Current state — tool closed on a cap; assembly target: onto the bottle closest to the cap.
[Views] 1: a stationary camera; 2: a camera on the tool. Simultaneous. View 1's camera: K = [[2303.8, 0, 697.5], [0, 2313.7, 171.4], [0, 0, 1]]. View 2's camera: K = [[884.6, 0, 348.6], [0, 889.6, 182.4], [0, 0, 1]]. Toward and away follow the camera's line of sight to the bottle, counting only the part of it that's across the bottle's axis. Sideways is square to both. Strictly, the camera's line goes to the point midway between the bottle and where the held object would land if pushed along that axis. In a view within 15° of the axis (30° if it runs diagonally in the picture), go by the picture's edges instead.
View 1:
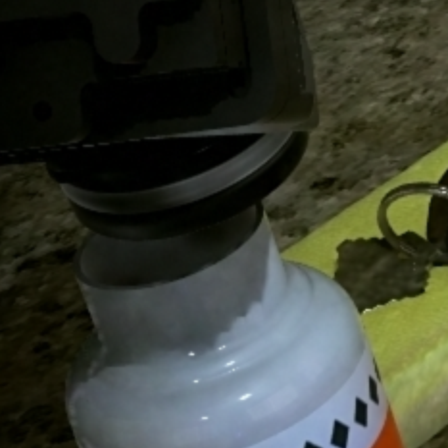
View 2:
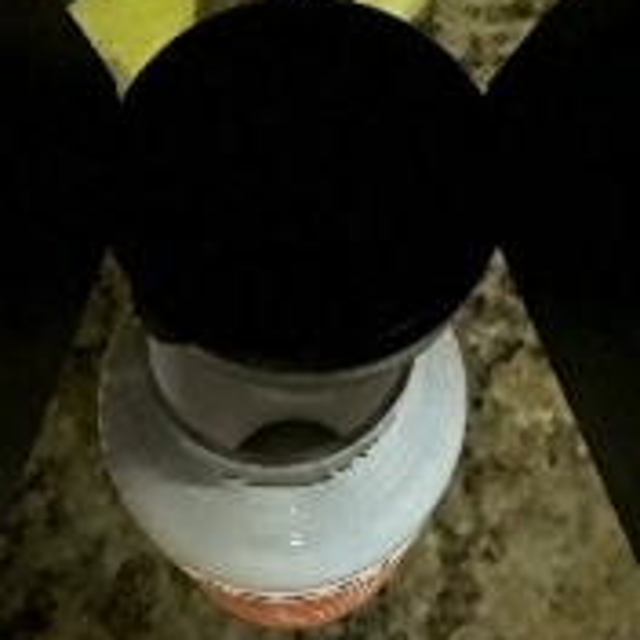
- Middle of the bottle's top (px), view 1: [168, 236]
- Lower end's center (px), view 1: [191, 166]
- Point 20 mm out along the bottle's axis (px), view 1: [128, 128]
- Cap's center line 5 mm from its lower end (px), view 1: [181, 141]
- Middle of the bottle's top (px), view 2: [278, 322]
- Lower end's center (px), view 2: [305, 213]
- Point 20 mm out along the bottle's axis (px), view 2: [271, 245]
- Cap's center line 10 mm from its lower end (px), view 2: [305, 176]
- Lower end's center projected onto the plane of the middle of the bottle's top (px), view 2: [305, 239]
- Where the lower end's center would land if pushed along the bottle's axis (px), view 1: [203, 201]
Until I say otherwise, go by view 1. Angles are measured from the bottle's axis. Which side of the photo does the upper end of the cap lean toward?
The left.
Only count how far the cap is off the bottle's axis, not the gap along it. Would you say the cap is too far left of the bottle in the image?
No
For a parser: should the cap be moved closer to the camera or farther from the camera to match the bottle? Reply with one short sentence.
It should be moved closer to the camera.
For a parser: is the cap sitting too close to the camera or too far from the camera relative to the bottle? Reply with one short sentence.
It is too far from the camera.
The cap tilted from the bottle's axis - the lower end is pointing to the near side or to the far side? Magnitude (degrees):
Far side, 6 degrees
